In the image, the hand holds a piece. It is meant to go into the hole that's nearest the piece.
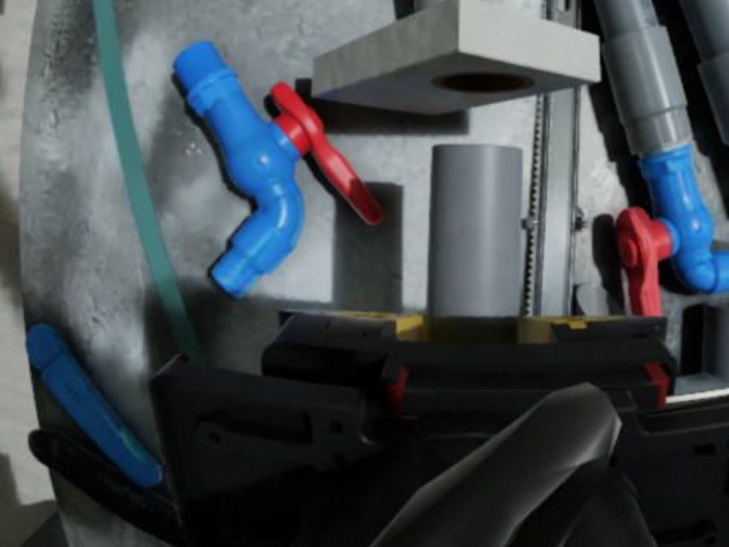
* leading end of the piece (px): (477, 147)
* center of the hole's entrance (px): (482, 83)
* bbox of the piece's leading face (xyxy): [432, 143, 523, 151]
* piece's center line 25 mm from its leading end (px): (474, 230)
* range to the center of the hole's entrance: 19.1 cm
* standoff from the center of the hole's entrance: 22.5 mm
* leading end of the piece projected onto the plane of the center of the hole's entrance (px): (478, 74)
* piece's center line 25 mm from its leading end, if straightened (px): (477, 231)
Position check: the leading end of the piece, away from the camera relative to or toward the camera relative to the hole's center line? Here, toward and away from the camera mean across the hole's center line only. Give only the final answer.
toward
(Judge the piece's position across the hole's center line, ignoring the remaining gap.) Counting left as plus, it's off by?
1.5 mm
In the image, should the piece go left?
No
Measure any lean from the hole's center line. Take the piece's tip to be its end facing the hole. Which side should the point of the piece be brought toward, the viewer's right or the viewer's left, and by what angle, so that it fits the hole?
The viewer's left, 1.6°
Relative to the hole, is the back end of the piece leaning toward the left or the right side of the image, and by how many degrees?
Toward the left side, 1.6 degrees
